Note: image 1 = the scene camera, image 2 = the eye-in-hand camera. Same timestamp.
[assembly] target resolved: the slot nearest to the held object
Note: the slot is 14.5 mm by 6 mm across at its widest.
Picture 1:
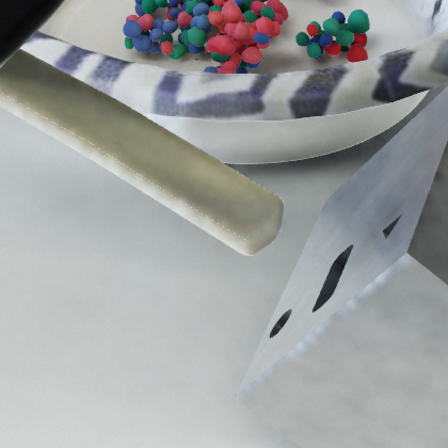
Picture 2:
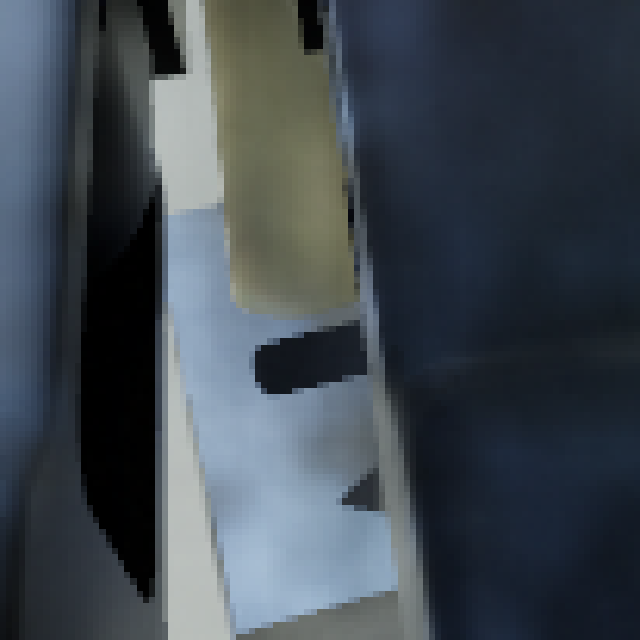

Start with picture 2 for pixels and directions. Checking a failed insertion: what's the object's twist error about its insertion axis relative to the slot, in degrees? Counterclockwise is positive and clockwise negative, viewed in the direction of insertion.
-11°
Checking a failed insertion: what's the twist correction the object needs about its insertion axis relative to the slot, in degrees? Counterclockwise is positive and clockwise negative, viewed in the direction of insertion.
11°
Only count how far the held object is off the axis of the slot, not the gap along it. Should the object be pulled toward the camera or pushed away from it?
pushed
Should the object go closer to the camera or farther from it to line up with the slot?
Farther
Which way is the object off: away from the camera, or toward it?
toward
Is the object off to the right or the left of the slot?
It's off to the left.
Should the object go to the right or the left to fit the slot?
It should go to the right.
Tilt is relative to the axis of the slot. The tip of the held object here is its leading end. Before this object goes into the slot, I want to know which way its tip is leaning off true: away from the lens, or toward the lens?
Toward the lens
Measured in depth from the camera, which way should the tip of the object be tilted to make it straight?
Away from the camera
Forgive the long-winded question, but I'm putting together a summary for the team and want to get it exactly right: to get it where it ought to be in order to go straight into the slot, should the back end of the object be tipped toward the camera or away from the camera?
Toward
